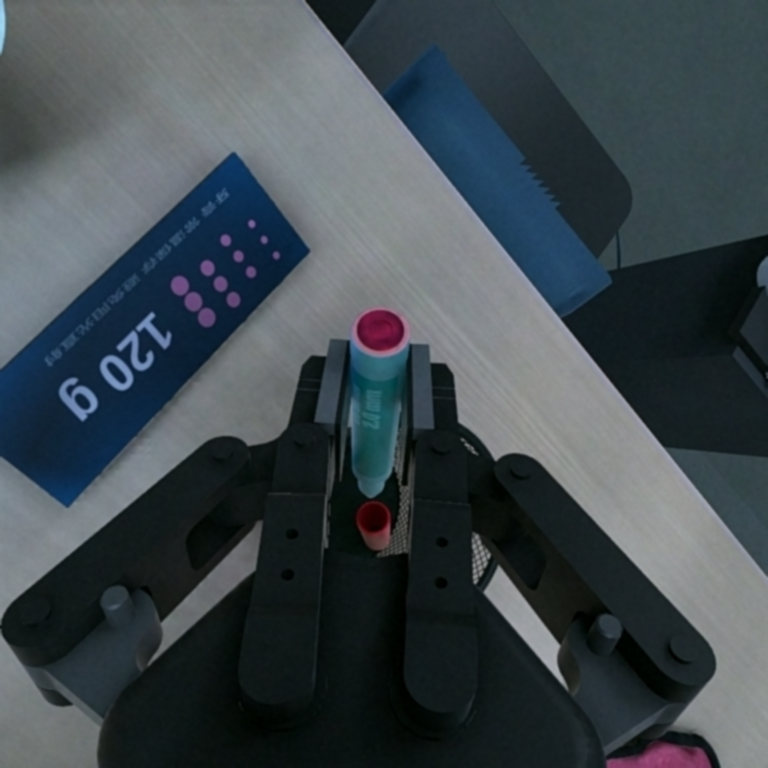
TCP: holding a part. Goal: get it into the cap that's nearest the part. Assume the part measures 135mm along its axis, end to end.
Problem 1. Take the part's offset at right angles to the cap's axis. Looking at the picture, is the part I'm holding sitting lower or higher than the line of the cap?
higher
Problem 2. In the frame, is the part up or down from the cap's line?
It's up from the line in the frame.
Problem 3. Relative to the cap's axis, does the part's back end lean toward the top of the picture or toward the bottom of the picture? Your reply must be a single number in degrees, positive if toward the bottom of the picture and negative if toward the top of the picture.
-2
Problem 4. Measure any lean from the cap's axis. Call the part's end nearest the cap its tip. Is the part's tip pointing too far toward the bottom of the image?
Yes
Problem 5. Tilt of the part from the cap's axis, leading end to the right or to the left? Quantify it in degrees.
Left, 4 deg
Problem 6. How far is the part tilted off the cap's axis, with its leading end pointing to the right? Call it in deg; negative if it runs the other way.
-4
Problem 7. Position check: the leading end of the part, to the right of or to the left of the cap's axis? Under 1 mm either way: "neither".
neither
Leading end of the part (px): (370, 494)
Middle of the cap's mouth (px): (373, 517)
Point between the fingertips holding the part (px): (377, 380)
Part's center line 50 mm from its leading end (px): (373, 452)
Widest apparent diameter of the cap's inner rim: 29 px
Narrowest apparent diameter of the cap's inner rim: 28 px
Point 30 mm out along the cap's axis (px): (369, 500)
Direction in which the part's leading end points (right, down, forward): [-0.04, 0.48, 0.88]
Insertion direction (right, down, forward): [0.03, 0.44, 0.90]
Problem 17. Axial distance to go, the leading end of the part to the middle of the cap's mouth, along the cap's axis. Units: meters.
Hard to tell from nearly end-on: roughly 0.0050 to 0.0380 m. A side view would settle it.
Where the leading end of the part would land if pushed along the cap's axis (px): (373, 512)
